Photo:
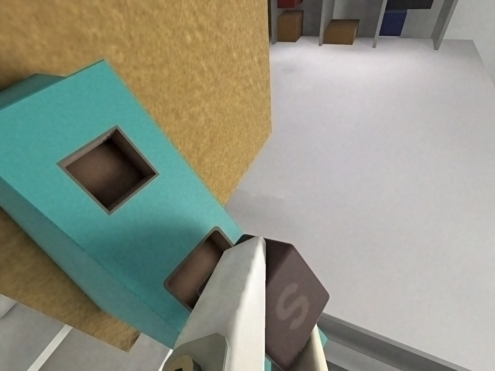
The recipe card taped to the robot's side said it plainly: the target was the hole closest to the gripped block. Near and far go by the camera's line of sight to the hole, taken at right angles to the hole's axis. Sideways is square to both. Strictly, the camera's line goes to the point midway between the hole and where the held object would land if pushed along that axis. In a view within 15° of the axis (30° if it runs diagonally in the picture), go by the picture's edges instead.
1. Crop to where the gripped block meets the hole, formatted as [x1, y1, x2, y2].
[110, 171, 310, 371]
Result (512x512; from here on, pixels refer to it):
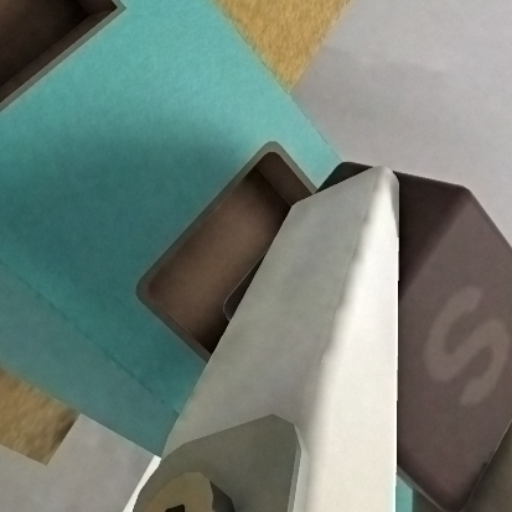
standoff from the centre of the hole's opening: 18 mm
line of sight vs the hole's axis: 32 deg
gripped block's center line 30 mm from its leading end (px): (457, 346)
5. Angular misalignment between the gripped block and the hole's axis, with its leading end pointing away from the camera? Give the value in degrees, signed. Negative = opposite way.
0
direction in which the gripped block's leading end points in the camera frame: [-0.57, 0.04, 0.82]
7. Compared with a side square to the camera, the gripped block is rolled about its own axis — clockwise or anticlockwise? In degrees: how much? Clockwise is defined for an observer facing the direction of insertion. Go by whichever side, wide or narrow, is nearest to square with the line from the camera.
clockwise, 16 deg
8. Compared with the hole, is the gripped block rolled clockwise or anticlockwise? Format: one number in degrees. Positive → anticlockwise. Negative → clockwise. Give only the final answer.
0
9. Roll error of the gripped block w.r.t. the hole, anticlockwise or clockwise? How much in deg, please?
0 deg
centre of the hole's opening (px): (265, 271)
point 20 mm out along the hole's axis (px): (321, 301)
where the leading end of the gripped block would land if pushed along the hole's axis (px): (283, 260)
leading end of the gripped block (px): (335, 285)
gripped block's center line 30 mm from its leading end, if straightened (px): (458, 344)
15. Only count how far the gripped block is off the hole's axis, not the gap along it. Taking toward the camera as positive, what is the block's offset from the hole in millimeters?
-3 mm
